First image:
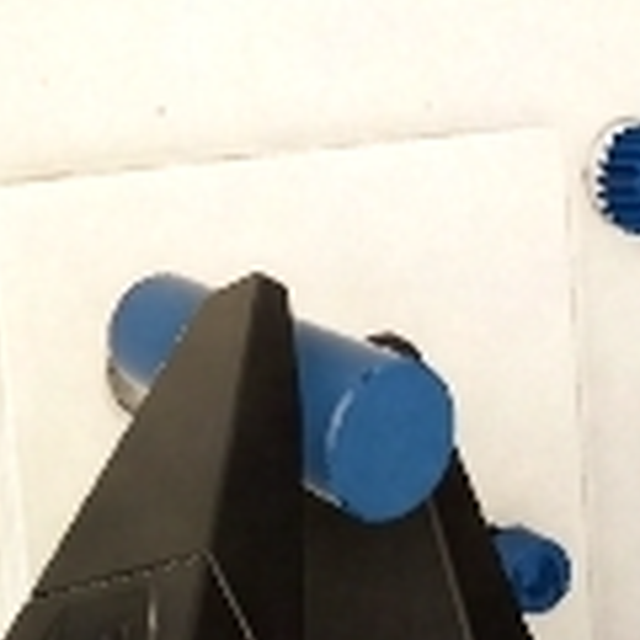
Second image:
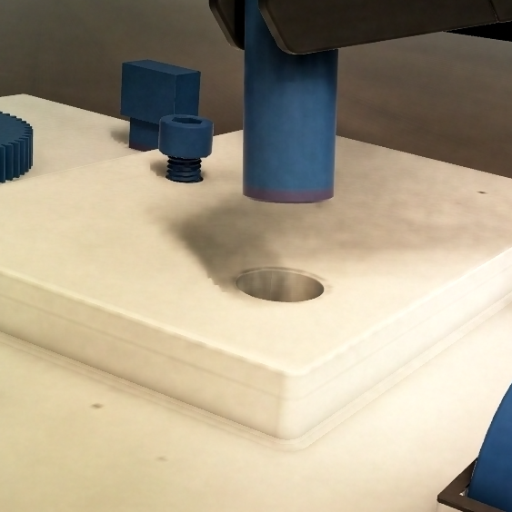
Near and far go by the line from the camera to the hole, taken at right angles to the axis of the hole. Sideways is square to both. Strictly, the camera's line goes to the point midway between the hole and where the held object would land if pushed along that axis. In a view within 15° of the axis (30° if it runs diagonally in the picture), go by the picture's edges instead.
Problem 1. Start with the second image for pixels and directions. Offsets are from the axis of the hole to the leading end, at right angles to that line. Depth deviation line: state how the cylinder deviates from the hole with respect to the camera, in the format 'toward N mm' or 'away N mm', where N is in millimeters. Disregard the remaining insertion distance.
toward 12.2 mm

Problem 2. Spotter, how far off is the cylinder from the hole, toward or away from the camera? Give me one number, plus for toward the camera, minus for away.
+12.2 mm

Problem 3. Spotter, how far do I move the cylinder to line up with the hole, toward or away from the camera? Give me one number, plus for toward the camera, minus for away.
-12.2 mm

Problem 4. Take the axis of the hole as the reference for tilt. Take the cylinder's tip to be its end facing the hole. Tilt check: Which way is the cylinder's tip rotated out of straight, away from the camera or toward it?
The tip is rotated 8° toward the camera.

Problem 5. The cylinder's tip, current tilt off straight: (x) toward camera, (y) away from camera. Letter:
x

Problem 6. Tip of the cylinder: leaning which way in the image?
Right

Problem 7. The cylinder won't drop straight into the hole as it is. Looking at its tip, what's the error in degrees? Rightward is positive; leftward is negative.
+4°

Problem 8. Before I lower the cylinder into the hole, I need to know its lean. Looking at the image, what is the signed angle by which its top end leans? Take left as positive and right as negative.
4°
